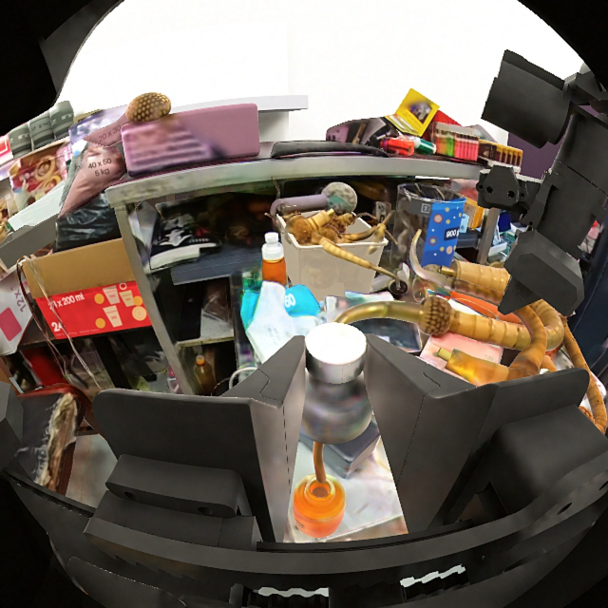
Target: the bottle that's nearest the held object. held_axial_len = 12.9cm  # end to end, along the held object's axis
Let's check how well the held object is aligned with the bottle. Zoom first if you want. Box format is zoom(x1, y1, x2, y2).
zoom(260, 440, 360, 540)
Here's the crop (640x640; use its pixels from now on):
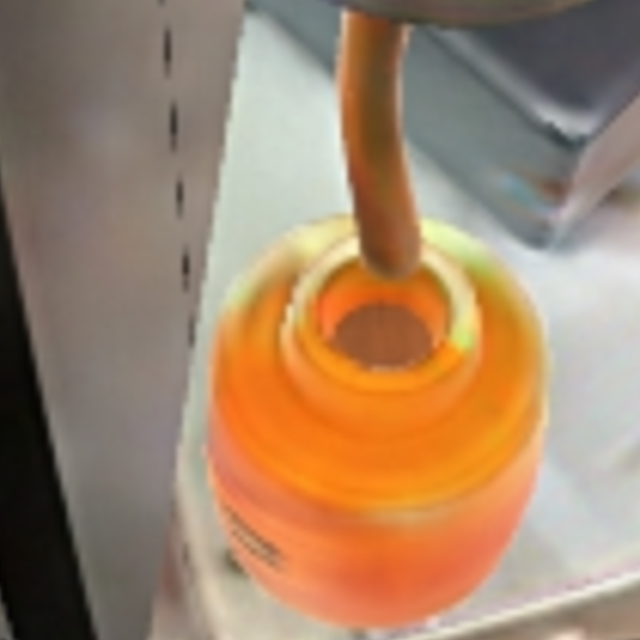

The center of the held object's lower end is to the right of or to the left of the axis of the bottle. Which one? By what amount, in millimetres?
Right, 0.2 mm

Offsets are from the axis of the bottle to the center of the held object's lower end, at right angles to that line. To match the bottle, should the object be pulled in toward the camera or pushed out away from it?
Pulled in

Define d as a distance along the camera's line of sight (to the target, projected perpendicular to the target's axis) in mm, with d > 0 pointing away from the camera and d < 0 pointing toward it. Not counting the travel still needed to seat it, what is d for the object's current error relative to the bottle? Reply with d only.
2.2

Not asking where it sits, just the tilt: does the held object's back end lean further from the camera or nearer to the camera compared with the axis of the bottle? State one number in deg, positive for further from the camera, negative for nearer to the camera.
1.6

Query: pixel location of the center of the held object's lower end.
(391,255)

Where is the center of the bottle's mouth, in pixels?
(384,309)

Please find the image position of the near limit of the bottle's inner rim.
(379,368)

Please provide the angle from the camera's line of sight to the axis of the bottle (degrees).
18.7 degrees

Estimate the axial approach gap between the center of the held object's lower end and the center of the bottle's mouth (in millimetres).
12.6 mm

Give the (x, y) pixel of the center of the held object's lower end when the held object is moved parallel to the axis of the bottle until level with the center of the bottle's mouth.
(387,291)

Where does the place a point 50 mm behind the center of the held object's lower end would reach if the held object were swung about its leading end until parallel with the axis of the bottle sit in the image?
(407,58)

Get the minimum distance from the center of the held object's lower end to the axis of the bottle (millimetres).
2.2 mm
